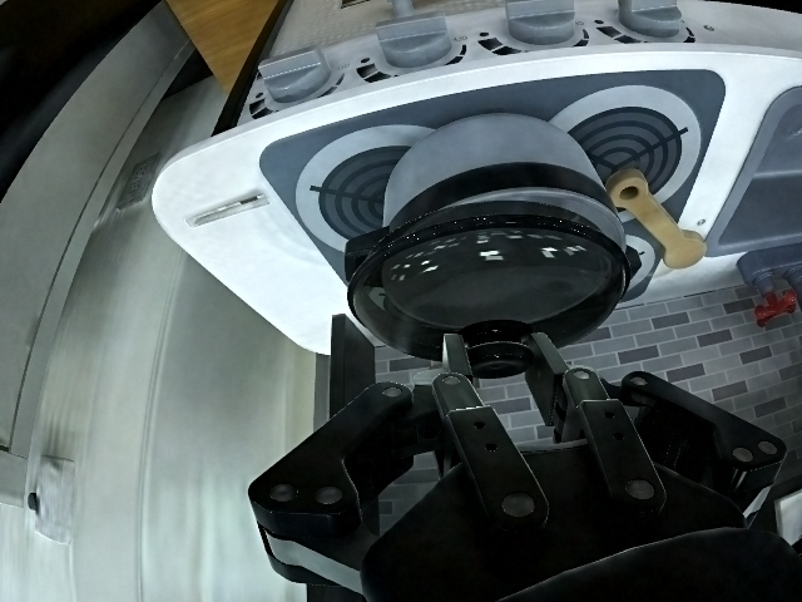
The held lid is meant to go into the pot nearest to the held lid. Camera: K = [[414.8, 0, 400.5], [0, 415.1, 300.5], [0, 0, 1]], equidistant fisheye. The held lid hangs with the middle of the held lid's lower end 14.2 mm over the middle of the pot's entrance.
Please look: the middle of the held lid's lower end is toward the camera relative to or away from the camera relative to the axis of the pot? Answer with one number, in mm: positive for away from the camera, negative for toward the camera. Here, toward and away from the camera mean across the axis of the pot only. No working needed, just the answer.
-23.5
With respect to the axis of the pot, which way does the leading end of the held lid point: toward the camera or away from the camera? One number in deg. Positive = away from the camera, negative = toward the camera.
-1
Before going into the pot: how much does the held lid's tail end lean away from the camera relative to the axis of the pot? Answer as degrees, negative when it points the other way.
+1
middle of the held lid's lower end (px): (488, 282)
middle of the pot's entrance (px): (507, 277)
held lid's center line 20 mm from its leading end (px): (492, 325)
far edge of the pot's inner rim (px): (514, 324)
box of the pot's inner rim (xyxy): [388, 196, 620, 327]
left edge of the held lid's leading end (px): (369, 298)
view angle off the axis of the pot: 60°
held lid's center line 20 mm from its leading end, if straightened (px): (495, 324)
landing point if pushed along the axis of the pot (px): (484, 255)
